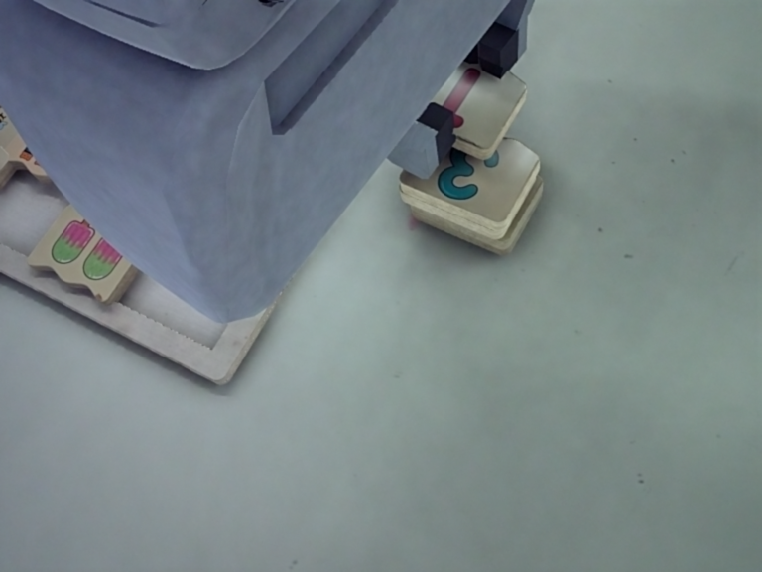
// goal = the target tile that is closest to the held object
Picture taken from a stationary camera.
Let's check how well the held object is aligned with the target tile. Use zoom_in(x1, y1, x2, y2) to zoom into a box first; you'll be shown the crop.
zoom_in(220, 0, 610, 390)
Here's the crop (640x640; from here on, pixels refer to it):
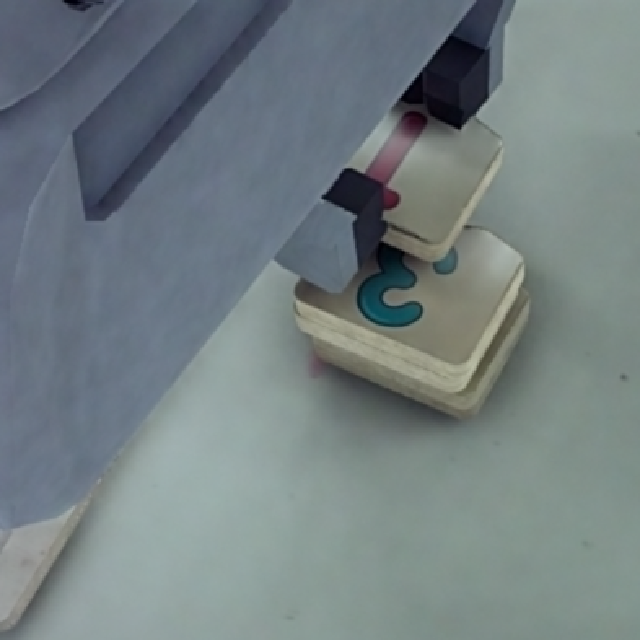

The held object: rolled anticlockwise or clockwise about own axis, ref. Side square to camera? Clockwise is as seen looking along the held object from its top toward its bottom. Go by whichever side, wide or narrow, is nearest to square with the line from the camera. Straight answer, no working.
clockwise

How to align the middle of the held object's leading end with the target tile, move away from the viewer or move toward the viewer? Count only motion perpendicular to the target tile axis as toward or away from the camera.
toward

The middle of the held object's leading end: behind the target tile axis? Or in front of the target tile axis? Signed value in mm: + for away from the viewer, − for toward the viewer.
20.3

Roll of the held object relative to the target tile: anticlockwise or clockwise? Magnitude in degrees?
clockwise, 1 degree

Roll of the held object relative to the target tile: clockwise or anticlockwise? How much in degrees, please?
clockwise, 1 degree

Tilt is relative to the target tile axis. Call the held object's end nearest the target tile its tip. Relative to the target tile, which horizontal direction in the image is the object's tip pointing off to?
Left

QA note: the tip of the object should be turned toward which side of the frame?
Right

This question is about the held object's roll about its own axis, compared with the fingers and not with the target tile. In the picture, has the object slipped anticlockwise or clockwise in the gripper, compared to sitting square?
anticlockwise

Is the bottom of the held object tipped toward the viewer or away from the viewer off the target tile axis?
away

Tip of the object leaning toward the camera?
No

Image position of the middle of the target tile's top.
(409, 271)

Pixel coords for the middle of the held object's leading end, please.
(389, 170)

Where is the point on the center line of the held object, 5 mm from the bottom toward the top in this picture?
(389, 154)

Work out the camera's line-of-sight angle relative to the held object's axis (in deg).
35 degrees

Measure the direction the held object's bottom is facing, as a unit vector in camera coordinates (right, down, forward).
[0.09, 0.37, 0.93]

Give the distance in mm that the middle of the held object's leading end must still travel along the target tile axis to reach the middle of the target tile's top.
3.6 mm

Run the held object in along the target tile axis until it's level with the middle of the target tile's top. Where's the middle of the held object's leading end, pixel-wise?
(390, 182)

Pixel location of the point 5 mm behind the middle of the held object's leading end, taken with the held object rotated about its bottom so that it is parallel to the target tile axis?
(387, 153)
